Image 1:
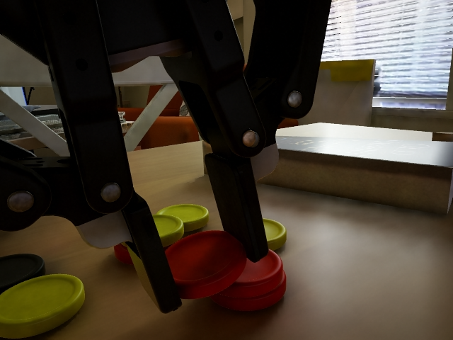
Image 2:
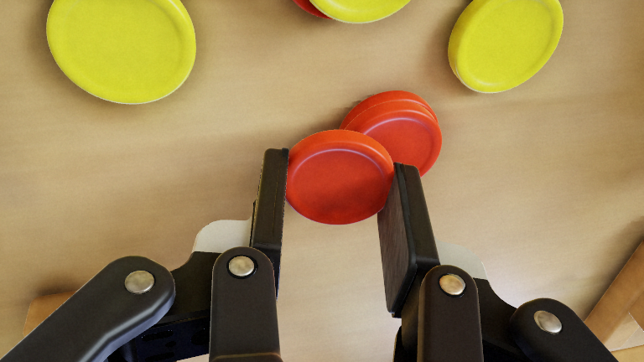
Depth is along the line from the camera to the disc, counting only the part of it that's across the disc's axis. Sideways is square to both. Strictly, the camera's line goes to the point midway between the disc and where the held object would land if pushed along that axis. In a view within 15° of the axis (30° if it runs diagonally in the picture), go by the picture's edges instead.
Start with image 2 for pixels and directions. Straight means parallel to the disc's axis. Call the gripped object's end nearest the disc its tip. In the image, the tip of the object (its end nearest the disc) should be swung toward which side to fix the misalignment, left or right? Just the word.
left
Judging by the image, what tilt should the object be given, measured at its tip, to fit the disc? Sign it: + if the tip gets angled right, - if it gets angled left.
-12°
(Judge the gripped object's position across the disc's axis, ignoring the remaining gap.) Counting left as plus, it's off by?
16.6 mm
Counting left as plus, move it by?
-16.6 mm
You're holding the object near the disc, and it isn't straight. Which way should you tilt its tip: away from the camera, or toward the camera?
toward
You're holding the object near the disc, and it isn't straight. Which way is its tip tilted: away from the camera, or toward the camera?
away
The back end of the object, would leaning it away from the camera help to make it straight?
Yes
